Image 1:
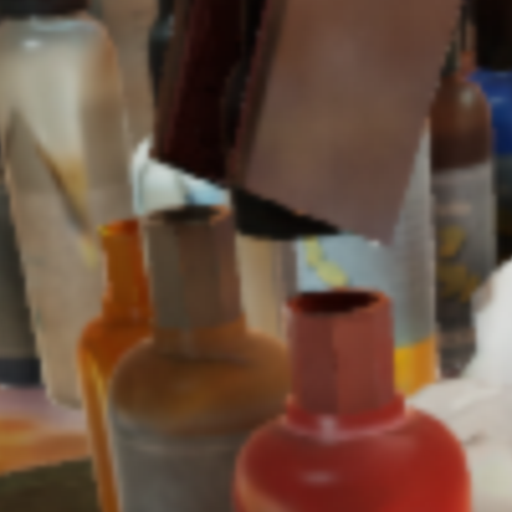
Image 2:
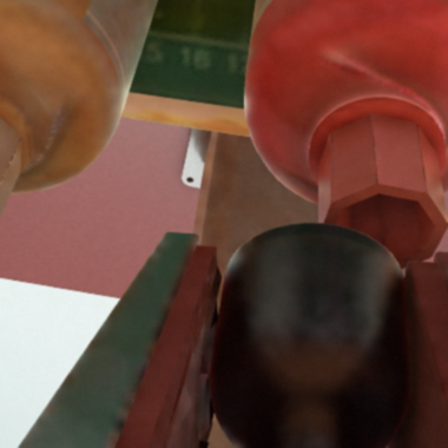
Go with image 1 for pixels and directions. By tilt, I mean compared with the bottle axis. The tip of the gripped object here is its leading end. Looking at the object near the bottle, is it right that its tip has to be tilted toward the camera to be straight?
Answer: No
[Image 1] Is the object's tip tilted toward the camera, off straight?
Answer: Yes.
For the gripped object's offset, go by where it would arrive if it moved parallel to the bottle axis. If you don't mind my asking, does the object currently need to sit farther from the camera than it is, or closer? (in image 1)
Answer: closer
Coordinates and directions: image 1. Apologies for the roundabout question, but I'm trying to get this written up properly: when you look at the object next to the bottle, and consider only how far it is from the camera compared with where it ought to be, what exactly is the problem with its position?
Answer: It's too far from the camera
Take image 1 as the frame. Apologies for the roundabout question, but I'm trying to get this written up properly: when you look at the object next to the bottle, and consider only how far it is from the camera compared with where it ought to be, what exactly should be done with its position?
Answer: Move it closer to the camera
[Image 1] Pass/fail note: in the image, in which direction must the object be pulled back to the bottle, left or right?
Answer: Right
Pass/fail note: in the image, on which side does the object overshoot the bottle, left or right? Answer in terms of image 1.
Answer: Left
